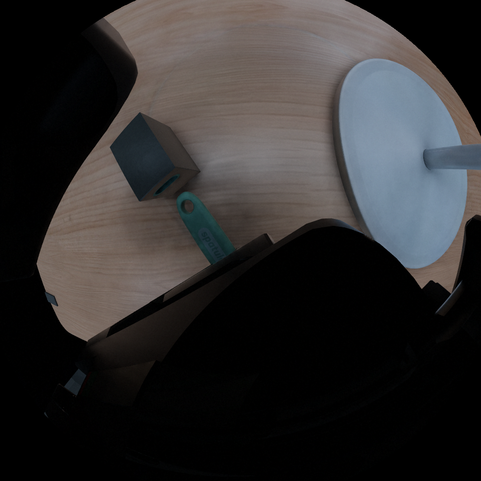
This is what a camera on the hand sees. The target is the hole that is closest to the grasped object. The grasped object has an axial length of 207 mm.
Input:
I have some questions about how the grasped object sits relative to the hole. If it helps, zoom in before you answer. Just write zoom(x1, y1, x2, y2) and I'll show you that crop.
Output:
zoom(120, 140, 260, 280)
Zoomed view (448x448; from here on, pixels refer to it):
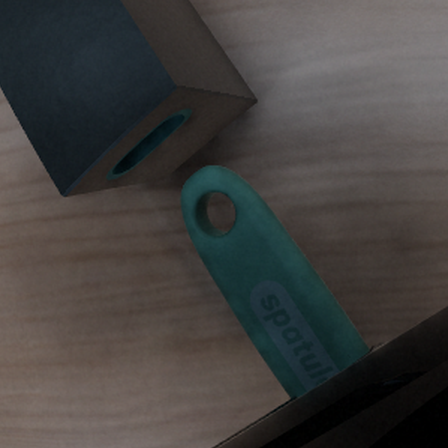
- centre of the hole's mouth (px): (147,145)
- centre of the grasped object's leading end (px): (195,173)
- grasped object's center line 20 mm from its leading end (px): (258,268)
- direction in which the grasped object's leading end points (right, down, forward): [-0.54, -0.82, -0.18]
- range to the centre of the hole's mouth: 10.9 cm
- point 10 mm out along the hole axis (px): (176,188)
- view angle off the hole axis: 72°
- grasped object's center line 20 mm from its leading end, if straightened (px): (259,267)
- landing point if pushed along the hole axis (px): (164,125)

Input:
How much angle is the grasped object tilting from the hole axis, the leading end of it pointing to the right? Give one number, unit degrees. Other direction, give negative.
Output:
1

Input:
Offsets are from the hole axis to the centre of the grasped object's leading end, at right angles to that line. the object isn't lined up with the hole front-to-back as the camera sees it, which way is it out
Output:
forward, toward the camera

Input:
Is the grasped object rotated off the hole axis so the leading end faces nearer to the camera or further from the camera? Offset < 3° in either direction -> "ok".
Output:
ok
